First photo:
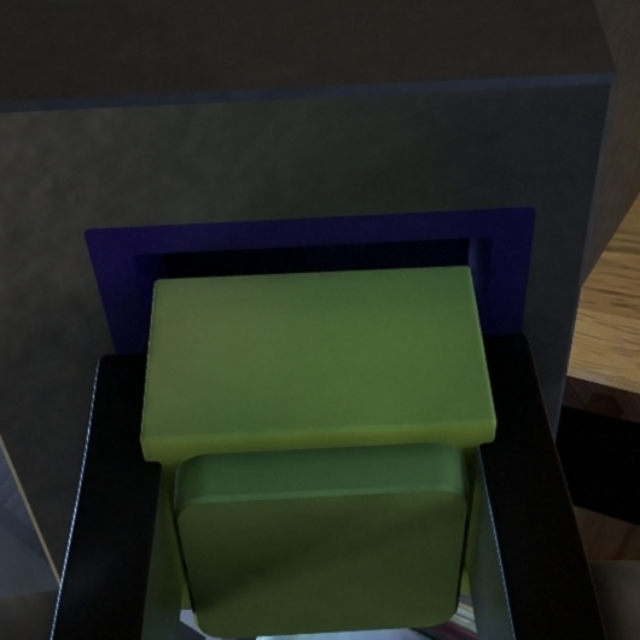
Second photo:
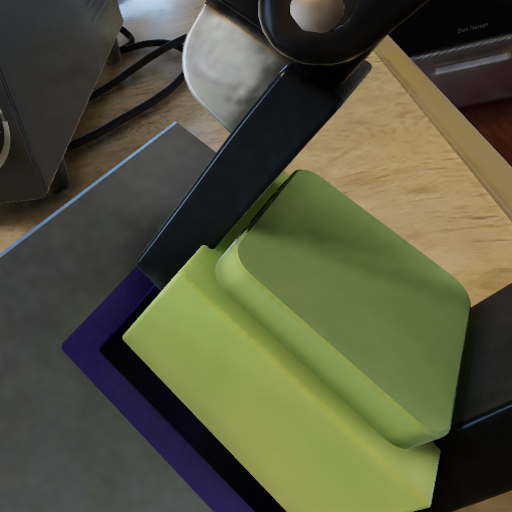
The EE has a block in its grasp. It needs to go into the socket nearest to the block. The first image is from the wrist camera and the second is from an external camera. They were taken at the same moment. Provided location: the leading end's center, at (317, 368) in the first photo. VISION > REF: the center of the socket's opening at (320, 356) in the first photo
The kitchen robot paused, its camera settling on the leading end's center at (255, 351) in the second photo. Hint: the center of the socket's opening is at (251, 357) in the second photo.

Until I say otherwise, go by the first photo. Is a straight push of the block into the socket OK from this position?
Yes. It's lined up and straight, so guide it straight in.
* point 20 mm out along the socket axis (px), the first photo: (325, 520)
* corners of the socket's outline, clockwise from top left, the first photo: (130, 255), (493, 236), (476, 439), (177, 456)
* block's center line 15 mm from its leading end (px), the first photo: (321, 488)
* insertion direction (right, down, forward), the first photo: [-0.05, -0.69, 0.72]
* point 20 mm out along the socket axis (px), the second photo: (331, 298)
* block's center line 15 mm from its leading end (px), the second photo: (314, 307)
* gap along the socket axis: 2 mm
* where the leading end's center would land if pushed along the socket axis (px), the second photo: (249, 355)
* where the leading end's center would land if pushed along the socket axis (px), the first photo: (316, 356)
